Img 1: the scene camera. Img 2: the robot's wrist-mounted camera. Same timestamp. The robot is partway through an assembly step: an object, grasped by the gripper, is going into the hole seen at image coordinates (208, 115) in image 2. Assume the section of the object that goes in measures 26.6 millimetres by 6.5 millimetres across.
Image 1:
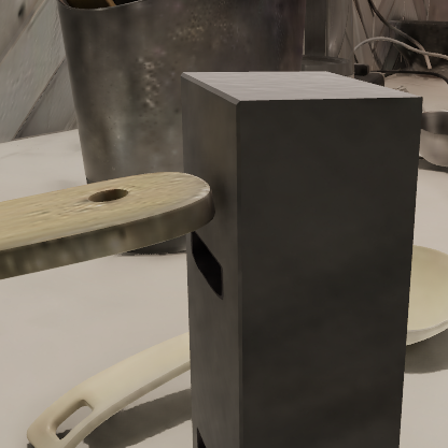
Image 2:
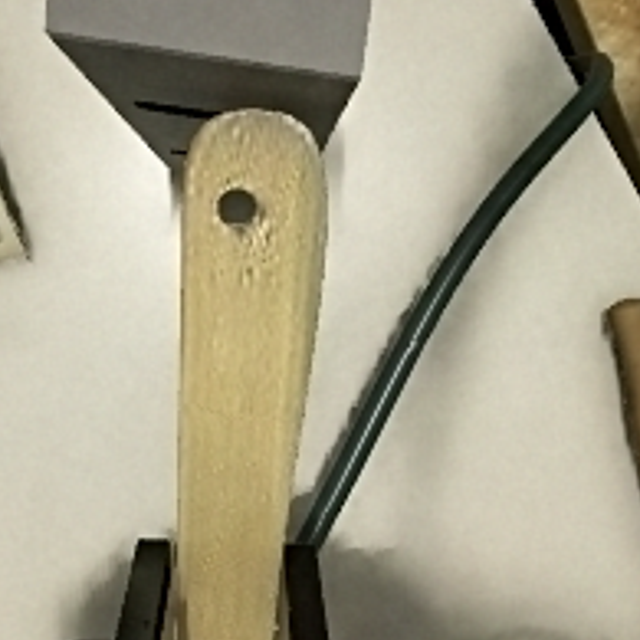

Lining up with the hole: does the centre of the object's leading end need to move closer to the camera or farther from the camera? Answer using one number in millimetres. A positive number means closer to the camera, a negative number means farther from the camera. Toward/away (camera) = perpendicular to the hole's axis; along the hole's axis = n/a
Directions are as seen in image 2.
-18.9
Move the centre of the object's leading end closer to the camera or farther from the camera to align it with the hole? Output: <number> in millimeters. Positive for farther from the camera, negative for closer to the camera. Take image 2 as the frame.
18.9
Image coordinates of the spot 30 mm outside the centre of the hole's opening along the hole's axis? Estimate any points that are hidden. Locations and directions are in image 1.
x=57, y=277
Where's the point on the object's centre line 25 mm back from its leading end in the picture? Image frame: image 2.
x=252, y=245
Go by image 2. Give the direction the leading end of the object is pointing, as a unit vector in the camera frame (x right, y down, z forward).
[0.07, -0.96, -0.28]
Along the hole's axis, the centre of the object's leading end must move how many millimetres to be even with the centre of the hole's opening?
1.6 mm
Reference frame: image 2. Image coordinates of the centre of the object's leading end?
x=260, y=109
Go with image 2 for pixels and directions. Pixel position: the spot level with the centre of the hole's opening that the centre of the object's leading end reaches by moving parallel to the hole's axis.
x=261, y=100
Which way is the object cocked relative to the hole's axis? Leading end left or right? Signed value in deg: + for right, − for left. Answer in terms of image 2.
-4
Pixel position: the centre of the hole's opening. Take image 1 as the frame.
x=205, y=262
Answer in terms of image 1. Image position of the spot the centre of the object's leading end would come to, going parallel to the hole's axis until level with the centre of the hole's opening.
x=216, y=193
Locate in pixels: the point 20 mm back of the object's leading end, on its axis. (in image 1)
x=104, y=217
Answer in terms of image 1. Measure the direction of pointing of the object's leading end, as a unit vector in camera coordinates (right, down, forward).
[0.89, -0.25, 0.37]
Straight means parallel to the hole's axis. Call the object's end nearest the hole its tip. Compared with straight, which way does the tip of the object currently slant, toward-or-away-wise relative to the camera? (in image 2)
Toward the camera
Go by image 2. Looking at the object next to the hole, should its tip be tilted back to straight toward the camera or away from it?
Its tip should be tilted back away from the camera.
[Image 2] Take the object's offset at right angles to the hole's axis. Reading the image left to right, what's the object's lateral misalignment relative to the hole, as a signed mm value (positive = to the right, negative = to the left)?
+10.0 mm
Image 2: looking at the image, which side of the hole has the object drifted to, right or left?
right
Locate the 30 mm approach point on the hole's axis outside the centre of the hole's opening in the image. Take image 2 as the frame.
x=193, y=257
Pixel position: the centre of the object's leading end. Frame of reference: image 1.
x=208, y=194
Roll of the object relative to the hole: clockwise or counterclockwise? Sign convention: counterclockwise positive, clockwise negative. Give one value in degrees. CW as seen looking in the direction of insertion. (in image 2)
-2
